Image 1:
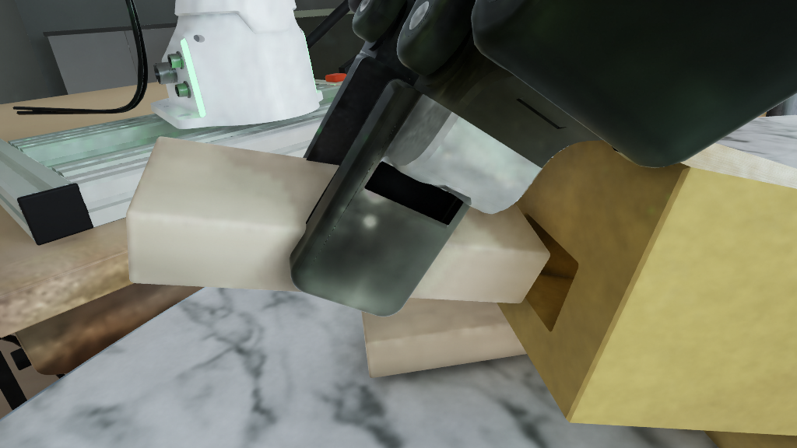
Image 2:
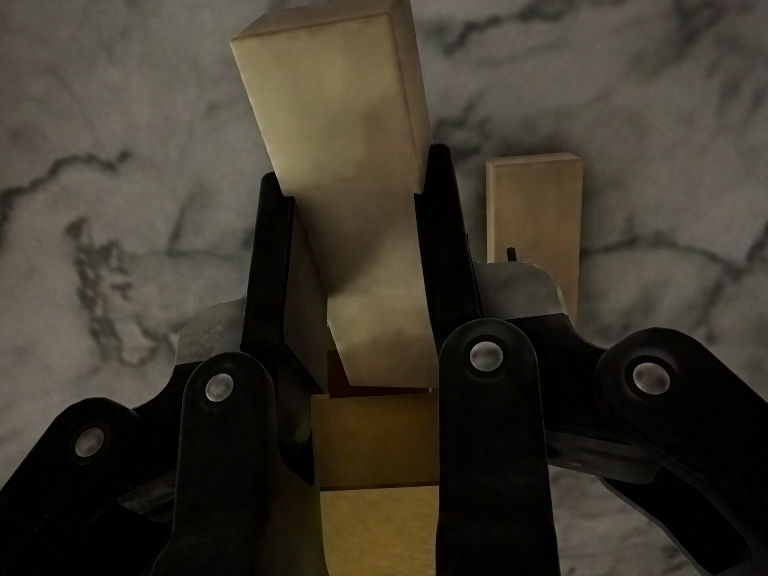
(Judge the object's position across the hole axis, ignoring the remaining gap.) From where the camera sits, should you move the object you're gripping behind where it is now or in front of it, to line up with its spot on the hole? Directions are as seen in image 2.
Behind

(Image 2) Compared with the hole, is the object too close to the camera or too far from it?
Too close

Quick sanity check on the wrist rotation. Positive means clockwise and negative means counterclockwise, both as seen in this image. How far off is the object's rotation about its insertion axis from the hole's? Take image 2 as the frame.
13°

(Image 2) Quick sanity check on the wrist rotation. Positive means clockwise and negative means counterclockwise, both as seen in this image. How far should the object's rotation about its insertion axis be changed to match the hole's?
-13°

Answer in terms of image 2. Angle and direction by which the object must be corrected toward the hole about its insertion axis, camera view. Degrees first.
13° counterclockwise

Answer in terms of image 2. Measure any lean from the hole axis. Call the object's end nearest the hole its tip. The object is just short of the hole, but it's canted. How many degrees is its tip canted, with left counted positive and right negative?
-8°

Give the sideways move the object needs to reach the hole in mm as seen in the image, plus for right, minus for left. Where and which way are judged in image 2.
-8.0 mm

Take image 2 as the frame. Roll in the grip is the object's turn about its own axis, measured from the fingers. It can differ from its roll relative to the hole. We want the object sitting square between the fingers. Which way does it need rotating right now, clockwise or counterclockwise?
It needs rotating counterclockwise, by 11°.

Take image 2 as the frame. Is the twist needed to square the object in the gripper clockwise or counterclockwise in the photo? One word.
counterclockwise
